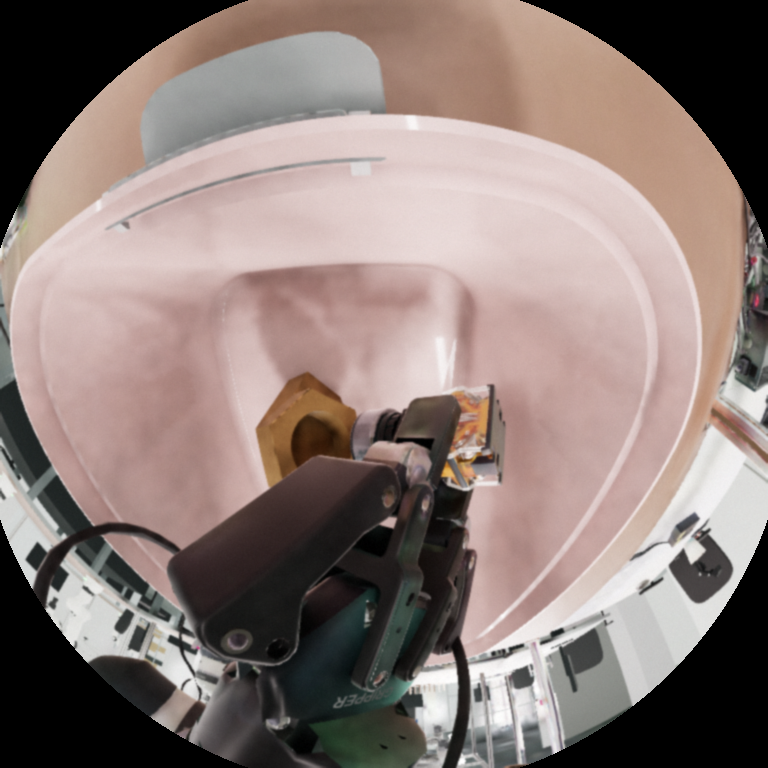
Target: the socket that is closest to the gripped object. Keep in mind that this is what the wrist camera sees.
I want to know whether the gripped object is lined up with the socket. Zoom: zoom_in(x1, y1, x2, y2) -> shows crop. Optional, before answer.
zoom_in(190, 280, 570, 660)
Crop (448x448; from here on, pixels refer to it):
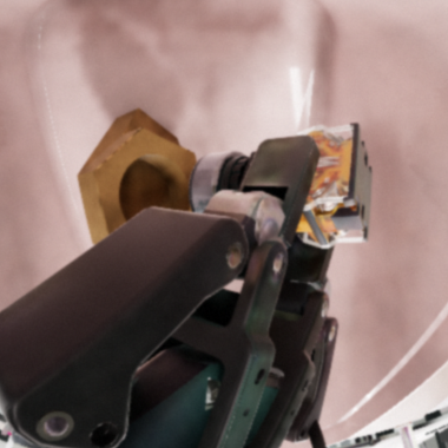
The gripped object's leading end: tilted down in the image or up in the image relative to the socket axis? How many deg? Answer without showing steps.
up, 3°
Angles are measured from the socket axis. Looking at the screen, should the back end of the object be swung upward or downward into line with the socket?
upward
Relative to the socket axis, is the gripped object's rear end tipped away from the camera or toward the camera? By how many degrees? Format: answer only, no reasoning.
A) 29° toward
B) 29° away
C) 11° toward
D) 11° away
D
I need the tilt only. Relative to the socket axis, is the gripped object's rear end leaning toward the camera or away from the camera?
away
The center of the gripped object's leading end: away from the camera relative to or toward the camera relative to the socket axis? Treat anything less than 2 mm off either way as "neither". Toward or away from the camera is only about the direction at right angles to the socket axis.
away
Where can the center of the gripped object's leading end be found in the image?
[210, 192]
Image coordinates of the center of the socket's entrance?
[157, 196]
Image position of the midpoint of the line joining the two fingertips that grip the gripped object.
[303, 176]
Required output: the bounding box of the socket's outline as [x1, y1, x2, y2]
[119, 154, 190, 238]
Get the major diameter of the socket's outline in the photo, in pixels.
85 px
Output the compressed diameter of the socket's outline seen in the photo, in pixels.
71 px
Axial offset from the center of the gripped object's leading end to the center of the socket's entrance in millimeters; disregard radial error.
20 mm
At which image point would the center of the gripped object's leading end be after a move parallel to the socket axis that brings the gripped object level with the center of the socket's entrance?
[182, 195]
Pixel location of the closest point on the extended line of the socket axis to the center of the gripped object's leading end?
[183, 194]
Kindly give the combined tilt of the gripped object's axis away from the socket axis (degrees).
12°
